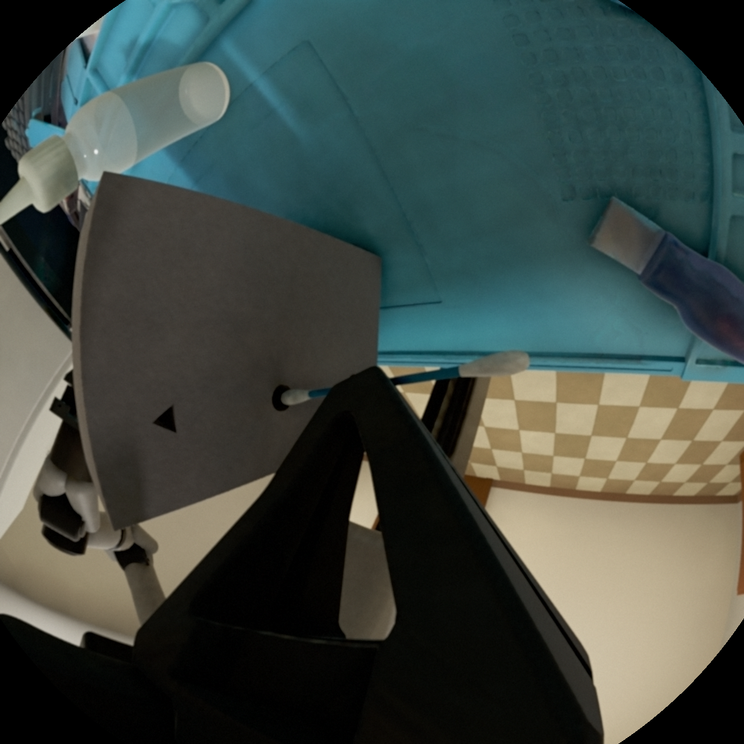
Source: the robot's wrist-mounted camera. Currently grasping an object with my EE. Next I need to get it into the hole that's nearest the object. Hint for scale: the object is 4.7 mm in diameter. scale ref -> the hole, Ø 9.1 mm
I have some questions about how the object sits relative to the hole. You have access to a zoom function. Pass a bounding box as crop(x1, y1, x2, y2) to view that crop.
crop(230, 340, 350, 460)
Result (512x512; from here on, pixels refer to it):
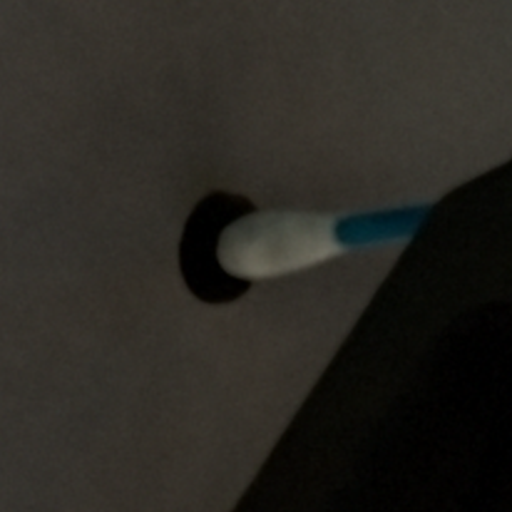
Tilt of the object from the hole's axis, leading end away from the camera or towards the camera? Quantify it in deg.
away, 10 deg
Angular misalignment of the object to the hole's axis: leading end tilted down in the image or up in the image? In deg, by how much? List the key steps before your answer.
Leading end at (227, 249)
20 mm back along its center line: (398, 224)
If it were straight, that would be at (423, 294)
The difference has a component of 62.4 px up in the image
At about 14.79 px/mm, that's 62.4 / 14.79 = 4.2 mm
Its back end leans asin(4.2 / 20) = 12° that way, so its leading end points down in the image
So: down, 12 deg
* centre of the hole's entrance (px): (223, 248)
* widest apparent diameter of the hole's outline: 117 px
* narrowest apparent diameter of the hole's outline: 85 px
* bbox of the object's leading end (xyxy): [206, 223, 248, 275]
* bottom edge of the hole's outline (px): (210, 306)
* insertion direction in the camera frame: [-0.85, -0.10, 0.52]
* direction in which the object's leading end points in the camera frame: [-0.78, 0.15, 0.61]
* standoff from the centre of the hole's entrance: 0.3 mm
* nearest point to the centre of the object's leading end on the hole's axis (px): (225, 249)
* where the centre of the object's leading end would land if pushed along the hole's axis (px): (225, 249)
